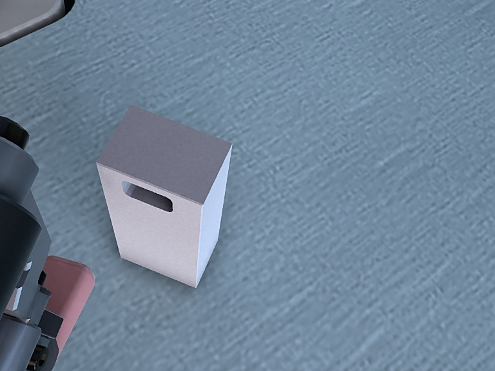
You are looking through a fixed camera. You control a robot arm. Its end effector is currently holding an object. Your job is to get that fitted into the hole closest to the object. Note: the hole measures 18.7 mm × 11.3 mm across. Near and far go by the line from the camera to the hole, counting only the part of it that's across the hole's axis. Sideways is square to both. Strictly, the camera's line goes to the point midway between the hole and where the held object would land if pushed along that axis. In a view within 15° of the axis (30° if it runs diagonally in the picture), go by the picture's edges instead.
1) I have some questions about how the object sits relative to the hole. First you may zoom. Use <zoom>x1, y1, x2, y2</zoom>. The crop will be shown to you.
<zoom>0, 100, 250, 350</zoom>
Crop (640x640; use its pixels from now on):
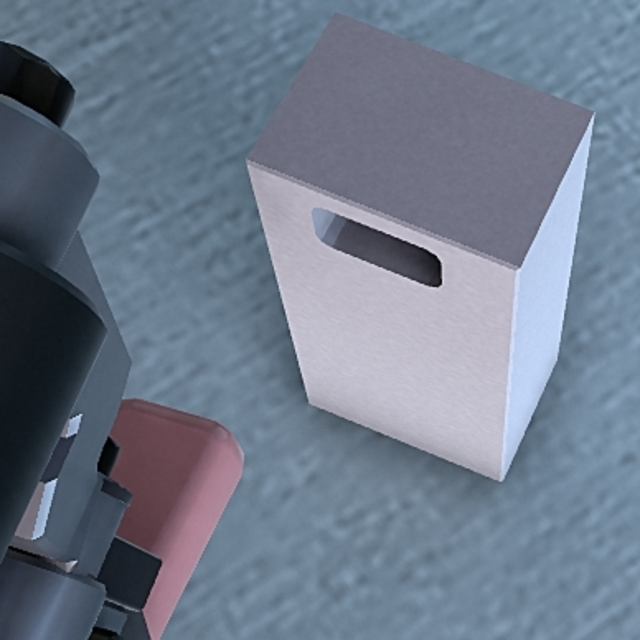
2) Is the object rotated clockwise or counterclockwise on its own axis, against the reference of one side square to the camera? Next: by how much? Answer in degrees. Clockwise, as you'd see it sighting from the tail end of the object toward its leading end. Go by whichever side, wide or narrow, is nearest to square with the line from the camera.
Counterclockwise, 27°
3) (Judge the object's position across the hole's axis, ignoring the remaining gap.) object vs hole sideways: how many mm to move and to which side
10.5 mm, right
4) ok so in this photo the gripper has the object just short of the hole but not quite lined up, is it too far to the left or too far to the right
too far to the left
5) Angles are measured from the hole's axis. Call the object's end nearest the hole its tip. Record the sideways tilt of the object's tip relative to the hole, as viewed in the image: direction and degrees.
Left, 2°
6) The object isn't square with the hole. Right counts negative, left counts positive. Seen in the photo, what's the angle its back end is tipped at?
-2°
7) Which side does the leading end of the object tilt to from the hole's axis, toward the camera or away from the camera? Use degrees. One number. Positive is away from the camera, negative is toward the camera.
5
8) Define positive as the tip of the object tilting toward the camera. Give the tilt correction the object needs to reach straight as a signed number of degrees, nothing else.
5
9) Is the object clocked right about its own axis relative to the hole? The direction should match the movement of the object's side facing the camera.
No
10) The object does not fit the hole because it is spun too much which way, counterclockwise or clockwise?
counterclockwise
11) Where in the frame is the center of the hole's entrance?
(377, 248)
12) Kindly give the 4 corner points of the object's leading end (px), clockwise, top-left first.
(118, 386), (233, 420), (252, 453), (141, 420)
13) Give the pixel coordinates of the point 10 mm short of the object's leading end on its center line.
(147, 493)
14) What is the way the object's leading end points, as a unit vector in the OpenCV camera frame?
[0.30, -0.79, 0.53]
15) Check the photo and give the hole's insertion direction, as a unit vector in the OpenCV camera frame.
[0.36, -0.81, 0.47]
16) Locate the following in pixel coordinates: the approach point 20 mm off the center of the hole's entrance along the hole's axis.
(307, 377)
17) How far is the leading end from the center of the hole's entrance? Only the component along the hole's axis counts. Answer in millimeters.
31.3 mm
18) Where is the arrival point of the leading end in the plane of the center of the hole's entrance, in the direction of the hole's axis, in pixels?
(304, 214)
